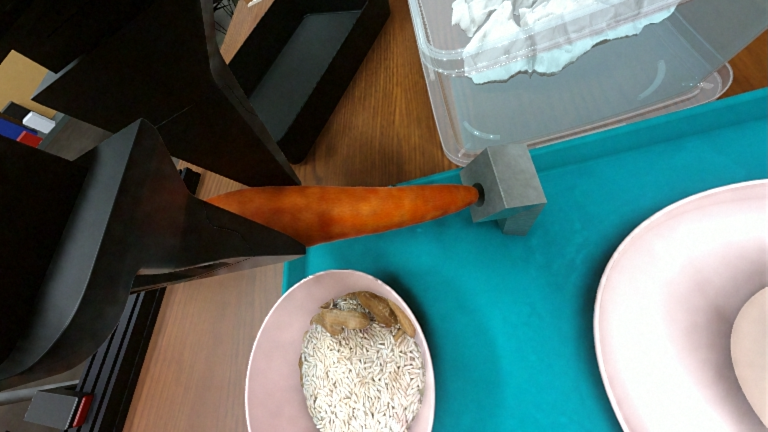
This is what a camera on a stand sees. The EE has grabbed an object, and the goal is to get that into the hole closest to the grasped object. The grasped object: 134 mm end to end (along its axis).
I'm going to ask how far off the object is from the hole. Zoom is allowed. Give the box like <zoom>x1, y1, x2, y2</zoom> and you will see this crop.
<zoom>390, 160, 510, 280</zoom>
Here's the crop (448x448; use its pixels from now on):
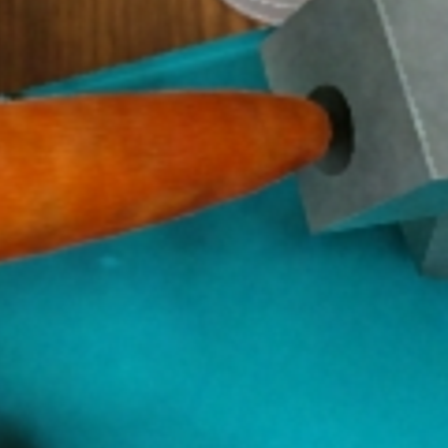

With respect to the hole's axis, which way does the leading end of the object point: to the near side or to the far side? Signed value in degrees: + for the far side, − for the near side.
+0.1

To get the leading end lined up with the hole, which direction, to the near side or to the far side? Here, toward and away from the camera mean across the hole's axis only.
far side

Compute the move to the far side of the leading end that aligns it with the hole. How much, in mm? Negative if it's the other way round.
+5.5
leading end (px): [327, 129]
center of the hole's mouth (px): [327, 130]
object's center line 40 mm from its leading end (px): [61, 161]
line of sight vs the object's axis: 54.9 degrees
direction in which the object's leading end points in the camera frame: [0.96, -0.13, 0.23]
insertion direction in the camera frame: [0.96, -0.13, 0.23]
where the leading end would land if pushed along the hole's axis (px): [350, 126]
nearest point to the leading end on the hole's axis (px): [304, 133]
